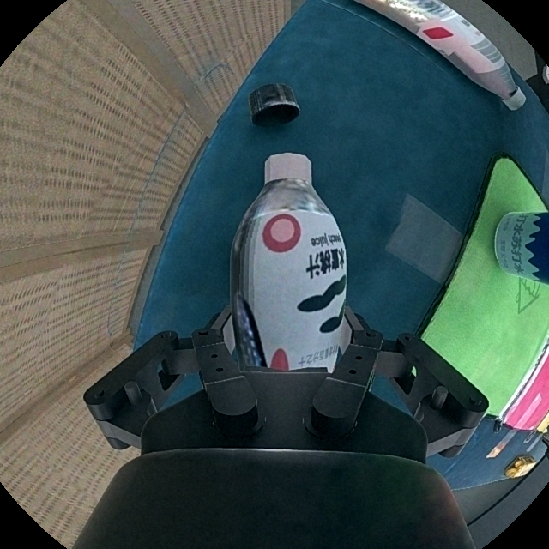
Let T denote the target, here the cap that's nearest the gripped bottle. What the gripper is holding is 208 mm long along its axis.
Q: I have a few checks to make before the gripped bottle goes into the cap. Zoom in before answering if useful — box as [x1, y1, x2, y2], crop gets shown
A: [130, 50, 440, 360]
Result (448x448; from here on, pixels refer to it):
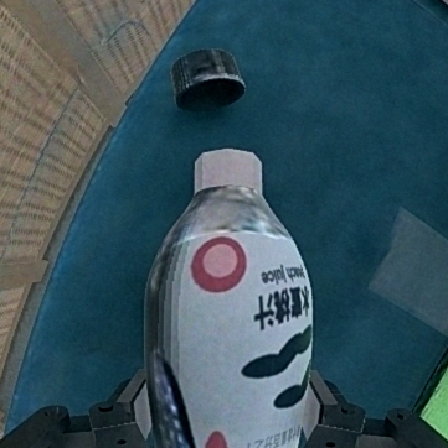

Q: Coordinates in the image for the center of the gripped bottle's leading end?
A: (228, 161)

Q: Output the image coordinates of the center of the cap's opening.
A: (210, 96)

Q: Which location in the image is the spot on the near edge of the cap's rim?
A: (206, 81)

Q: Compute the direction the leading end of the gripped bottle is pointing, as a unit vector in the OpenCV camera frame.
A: [0.00, -1.00, -0.08]

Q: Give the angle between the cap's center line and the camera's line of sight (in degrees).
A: 62°

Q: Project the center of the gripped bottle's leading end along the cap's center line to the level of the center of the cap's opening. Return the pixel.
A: (209, 88)

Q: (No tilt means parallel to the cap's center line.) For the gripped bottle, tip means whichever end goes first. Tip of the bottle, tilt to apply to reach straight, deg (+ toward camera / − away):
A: 7°

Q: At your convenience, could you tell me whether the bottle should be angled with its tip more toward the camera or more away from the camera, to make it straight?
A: Toward

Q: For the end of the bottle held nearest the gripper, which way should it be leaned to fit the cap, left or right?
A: right

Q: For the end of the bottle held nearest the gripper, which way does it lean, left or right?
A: left

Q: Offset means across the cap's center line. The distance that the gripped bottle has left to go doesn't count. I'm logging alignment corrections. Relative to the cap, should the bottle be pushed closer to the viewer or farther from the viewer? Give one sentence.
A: It should be pushed farther from the viewer.

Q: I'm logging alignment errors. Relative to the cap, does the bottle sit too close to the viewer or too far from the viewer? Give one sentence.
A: It sits too close to the viewer.
